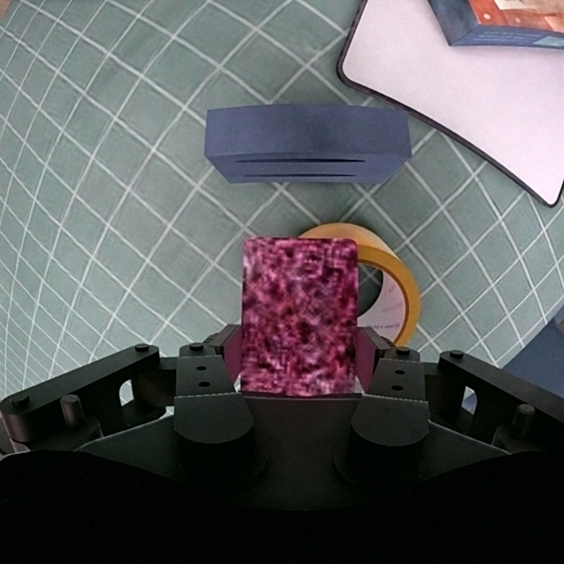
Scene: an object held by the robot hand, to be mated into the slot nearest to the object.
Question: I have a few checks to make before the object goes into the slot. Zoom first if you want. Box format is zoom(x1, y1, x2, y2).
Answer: zoom(110, 140, 440, 470)
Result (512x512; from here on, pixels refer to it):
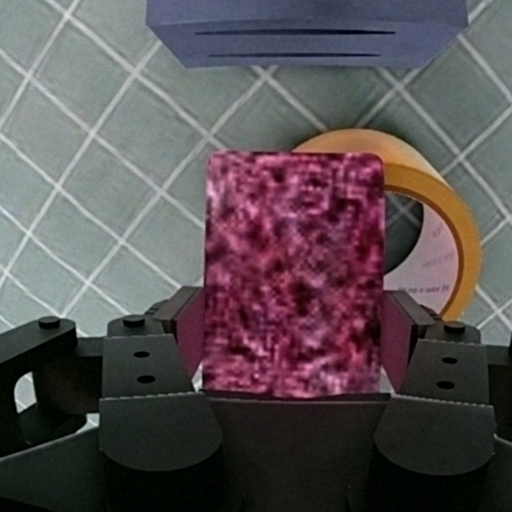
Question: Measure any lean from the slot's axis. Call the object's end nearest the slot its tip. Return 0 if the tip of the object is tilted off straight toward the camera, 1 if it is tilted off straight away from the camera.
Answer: 1
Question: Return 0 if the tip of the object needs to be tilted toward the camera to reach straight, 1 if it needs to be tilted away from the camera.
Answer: 0
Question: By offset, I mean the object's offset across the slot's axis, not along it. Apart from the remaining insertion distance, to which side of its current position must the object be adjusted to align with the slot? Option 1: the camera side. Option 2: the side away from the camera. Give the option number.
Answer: 2
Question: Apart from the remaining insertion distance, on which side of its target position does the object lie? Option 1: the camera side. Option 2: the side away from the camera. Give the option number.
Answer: 1
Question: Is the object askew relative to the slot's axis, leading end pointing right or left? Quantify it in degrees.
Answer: Right, 1°
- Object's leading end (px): [296, 151]
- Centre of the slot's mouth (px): [294, 55]
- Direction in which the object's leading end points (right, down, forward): [0.02, -0.99, 0.11]
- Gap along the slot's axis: 32 mm
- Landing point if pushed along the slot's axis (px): [295, 52]
